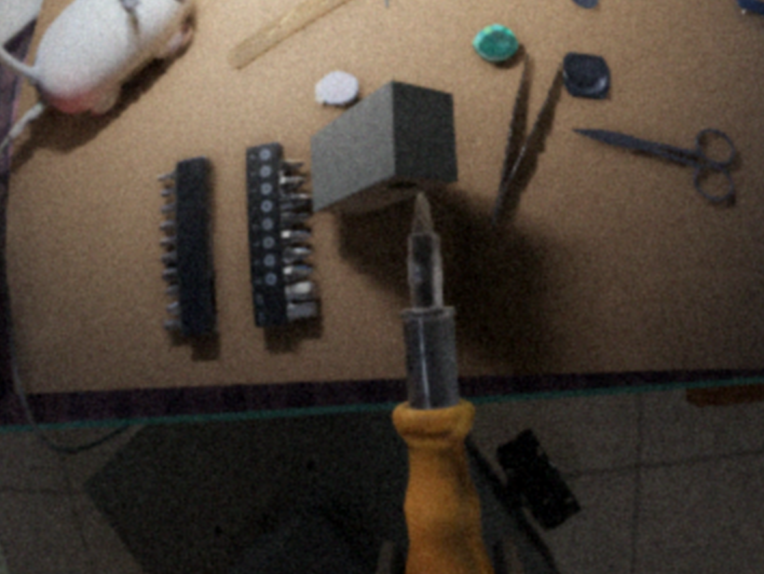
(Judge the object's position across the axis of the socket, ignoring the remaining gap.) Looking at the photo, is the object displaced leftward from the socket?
No

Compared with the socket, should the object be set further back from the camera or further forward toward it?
Further back

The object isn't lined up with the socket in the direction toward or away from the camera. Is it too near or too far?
Too near
